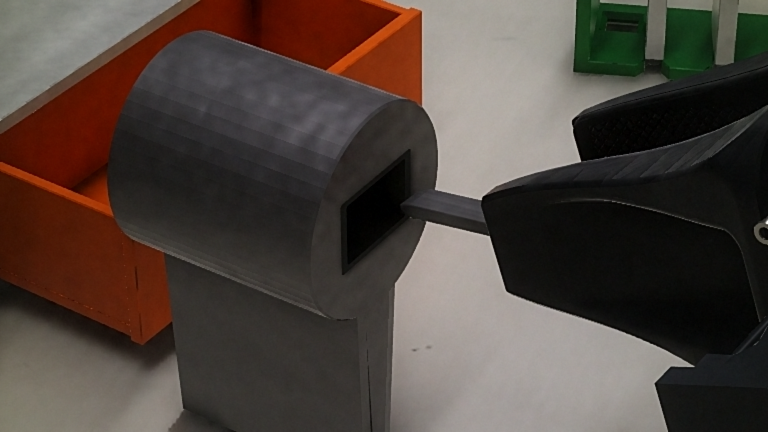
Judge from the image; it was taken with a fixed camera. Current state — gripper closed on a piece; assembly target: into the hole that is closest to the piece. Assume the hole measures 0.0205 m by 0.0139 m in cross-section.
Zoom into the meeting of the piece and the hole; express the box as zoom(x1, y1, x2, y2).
zoom(310, 100, 540, 330)
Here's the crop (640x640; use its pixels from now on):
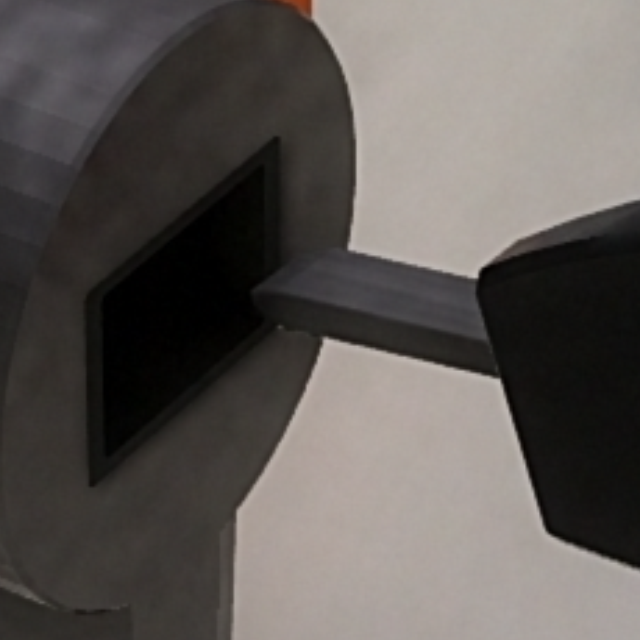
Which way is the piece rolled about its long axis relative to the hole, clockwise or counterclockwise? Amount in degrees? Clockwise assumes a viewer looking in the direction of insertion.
clockwise, 3°
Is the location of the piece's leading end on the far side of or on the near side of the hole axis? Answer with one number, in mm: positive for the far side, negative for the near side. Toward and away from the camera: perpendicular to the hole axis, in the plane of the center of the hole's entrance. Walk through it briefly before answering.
Leading end at [273, 279], hole at [184, 310]
Gap along the axis ≈ 1.5 mm
Pushed straight in, it lands at [256, 273]
Its miss has a component of 54.0 px to the far side
Scale that way ≈ 6.47 px/mm
Offset = 54.0 / 6.47 = 8.3 mm
Answer: 8.3
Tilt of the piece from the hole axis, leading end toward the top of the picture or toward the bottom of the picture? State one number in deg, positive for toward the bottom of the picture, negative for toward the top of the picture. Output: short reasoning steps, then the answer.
Leading end at [273, 279]
10 mm back along its center line: [390, 306]
If it were straight, that would be at [391, 323]
The difference has a component of 15.0 px toward the top of the picture
At about 14.13 px/mm, that's 15.0 / 14.13 = 1.1 mm
Its back end leans asin(1.1 / 10) = 6° that way, so its leading end points toward the bottom of the picture
Answer: 6
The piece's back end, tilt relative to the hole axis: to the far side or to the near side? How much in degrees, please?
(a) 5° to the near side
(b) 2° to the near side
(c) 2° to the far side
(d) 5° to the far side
a
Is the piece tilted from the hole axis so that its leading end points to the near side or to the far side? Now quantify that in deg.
far side, 5°
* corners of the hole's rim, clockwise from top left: [101, 297], [264, 161], [264, 322], [104, 461]
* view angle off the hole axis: 62°
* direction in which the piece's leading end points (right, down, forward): [-0.82, -0.19, 0.54]
